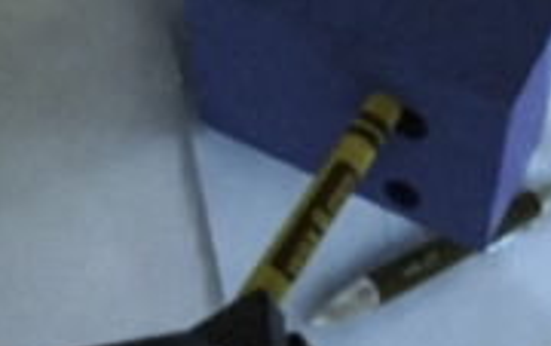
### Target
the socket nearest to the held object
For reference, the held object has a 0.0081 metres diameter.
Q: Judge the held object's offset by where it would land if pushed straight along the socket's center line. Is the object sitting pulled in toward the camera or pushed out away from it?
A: Pulled in toward the camera, 2.5 mm.
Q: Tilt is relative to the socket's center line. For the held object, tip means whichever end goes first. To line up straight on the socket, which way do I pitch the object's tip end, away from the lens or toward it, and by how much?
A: Away from the lens, 8°
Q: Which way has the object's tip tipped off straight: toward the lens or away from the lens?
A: Toward the lens, by 8°.
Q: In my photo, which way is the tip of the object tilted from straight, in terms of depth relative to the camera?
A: Toward the camera
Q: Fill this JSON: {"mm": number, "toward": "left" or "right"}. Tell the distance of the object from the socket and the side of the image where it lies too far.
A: {"mm": 6.5, "toward": "left"}
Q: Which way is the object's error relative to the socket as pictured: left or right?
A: Left
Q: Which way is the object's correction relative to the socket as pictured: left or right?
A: Right
